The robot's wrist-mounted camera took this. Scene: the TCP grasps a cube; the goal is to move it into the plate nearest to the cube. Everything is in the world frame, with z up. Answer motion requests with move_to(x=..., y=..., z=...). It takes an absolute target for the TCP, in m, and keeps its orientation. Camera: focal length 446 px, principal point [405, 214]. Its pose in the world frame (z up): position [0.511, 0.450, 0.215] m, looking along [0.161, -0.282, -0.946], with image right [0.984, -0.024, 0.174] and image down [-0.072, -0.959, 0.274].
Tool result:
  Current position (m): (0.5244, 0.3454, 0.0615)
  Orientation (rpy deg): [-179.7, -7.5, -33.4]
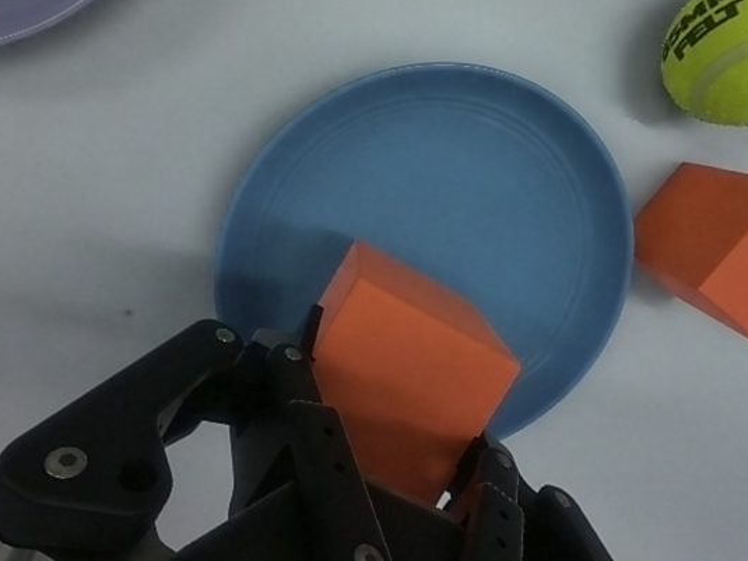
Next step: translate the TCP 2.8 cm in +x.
move_to(x=0.5524, y=0.3454, z=0.0615)

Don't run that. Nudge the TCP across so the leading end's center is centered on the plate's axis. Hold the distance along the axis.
move_to(x=0.5545, y=0.3575, z=0.0615)
